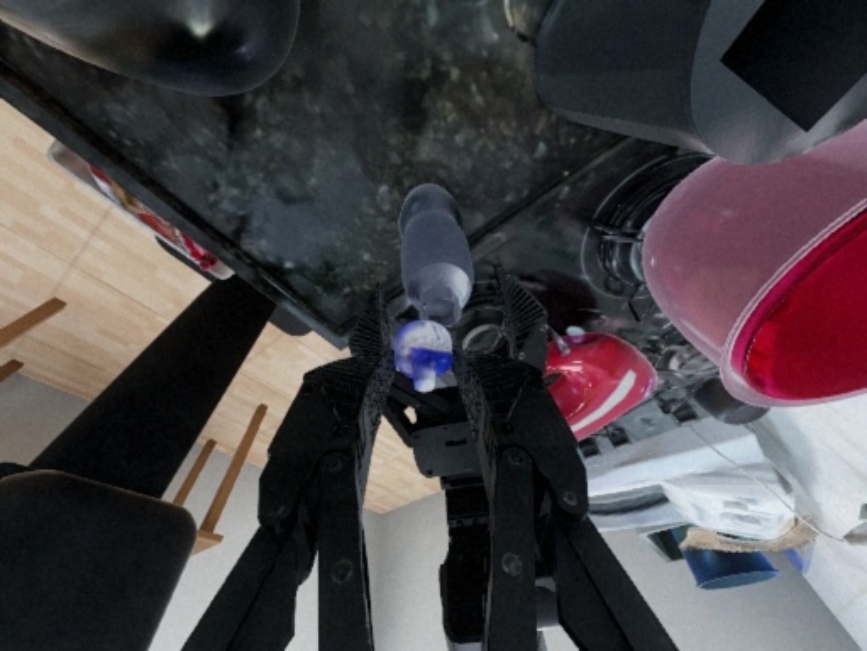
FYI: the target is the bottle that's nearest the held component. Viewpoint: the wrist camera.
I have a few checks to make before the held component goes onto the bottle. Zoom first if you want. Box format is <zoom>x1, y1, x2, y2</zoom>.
<zoom>340, 270, 510, 440</zoom>
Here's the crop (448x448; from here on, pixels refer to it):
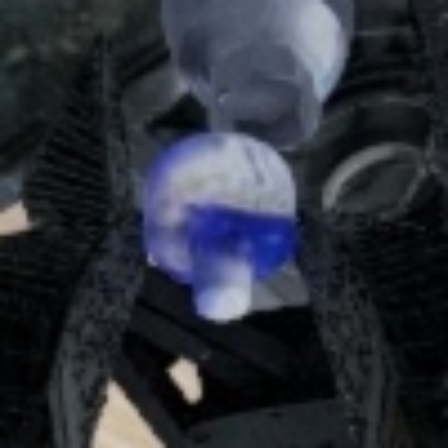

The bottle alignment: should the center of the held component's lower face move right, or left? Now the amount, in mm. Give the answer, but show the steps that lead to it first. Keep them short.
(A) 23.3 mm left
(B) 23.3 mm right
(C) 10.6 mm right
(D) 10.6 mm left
Leading end at [219, 188], bottle at [263, 116]
Gap along the axis ≈ 18.3 mm
Pushed straight on, it lands at [217, 133]
Its miss has a component of 48.0 px left
Scale that way ≈ 4.53 px/mm
Offset = 48.0 / 4.53 = 10.6 mm
So: C

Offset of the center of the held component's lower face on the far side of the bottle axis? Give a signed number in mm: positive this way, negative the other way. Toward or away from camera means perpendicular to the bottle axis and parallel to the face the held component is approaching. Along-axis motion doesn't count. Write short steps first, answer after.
Leading end at [219, 188], bottle at [263, 116]
Gap along the axis ≈ 18.3 mm
Pushed straight on, it lands at [217, 133]
Its miss has a component of 13.2 px farther from the camera
Scale that way ≈ 3.57 px/mm
Offset = 13.2 / 3.57 = 3.7 mm
So: 3.7

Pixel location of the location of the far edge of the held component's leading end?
[225, 240]

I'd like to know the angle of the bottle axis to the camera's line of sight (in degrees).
37
